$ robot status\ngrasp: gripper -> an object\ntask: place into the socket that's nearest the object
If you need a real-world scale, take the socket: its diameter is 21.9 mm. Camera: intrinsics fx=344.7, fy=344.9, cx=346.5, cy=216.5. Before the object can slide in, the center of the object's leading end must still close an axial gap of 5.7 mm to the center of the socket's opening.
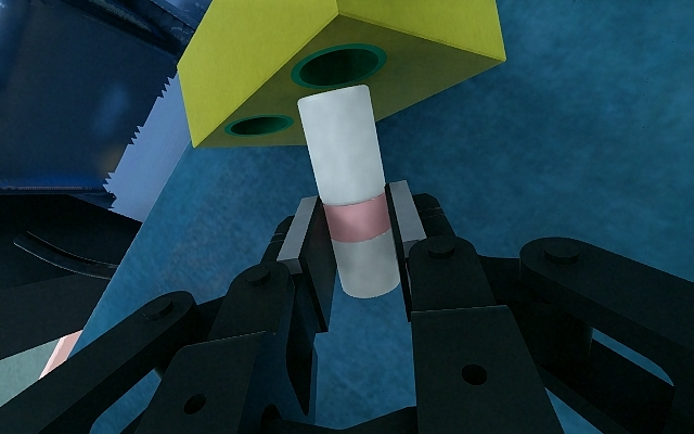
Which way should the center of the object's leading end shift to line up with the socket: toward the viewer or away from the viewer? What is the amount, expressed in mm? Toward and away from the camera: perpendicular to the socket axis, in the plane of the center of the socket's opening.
0 mm
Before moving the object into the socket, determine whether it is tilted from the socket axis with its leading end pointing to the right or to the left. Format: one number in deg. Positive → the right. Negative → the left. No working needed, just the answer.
-1
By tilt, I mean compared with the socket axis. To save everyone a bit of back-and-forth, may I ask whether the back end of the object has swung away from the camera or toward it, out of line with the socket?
Away
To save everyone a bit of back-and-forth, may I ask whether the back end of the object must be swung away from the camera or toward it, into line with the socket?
Toward
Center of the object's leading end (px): (332, 92)
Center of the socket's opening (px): (338, 69)
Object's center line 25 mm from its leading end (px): (350, 179)
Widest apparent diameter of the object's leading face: 73 px
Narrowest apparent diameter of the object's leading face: 3 px
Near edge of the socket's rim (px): (336, 50)
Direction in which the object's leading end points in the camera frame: [-0.20, -0.93, -0.31]
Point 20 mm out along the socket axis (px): (352, 141)
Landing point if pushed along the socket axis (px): (328, 71)
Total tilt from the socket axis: 17°
